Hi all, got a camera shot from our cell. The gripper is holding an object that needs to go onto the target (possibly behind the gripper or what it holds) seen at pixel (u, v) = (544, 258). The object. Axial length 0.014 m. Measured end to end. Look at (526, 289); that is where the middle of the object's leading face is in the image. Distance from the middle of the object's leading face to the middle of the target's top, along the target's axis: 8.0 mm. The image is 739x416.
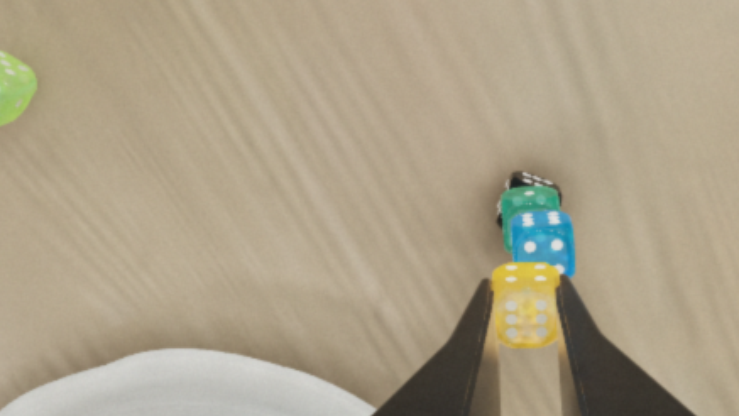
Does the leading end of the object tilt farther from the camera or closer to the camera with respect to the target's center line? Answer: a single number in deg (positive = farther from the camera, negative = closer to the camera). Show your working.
Leading end at (526, 289)
10 mm back along its center line: (526, 310)
If it were straight, that would be at (528, 309)
The difference has a component of 0.9 px farther from the camera
At about 4.5 px/mm, that's 0.9 / 4.5 = 0.2 mm
Its back end leans asin(0.2 / 10) = 1° that way, so its leading end points closer to the camera
=> -1
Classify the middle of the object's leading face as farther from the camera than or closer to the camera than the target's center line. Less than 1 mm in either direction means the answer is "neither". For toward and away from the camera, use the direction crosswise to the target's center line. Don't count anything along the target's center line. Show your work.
Leading end at (526, 289), target at (544, 258)
Gap along the axis ≈ 8.0 mm
Pushed straight on, it lands at (525, 276)
Its miss has a component of 15.0 px farther from the camera
Scale that way ≈ 4.19 px/mm
Offset = 15.0 / 4.19 = 3.6 mm
=> farther
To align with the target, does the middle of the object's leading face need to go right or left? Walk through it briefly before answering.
Leading end at (526, 289), target at (544, 258)
Gap along the axis ≈ 8.0 mm
Pushed straight on, it lands at (525, 276)
Its miss has a component of 21.1 px left
Scale that way ≈ 4.5 px/mm
Offset = 21.1 / 4.5 = 4.7 mm
=> right
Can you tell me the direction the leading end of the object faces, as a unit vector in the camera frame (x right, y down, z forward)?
[0.00, -0.33, 0.94]
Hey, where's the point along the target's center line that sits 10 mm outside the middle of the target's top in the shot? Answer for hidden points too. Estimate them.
(546, 275)
